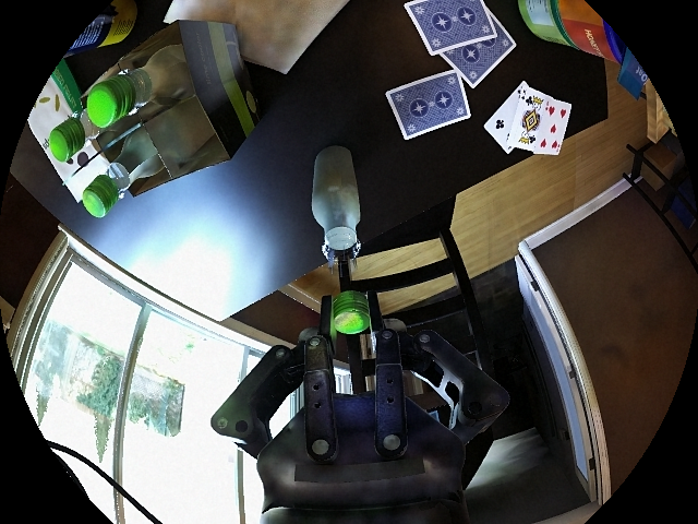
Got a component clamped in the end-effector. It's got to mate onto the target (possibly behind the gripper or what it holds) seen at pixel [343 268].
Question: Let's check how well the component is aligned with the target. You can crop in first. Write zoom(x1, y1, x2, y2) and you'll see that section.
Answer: zoom(290, 240, 400, 350)
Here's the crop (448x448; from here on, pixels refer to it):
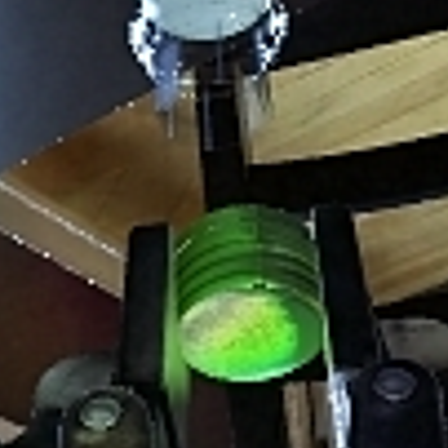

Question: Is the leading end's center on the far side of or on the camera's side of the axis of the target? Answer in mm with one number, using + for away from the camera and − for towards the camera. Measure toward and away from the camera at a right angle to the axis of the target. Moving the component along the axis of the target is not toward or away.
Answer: 12

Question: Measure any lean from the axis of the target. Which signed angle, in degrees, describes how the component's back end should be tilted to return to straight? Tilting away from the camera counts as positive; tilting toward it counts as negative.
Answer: +10.8°

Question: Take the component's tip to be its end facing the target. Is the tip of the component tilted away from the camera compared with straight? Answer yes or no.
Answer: yes

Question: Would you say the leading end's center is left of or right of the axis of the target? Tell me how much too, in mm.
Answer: 3 mm right
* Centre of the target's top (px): (215, 116)
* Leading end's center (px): (244, 256)
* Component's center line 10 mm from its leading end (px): (248, 302)
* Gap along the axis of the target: 21 mm
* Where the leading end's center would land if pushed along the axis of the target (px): (235, 157)
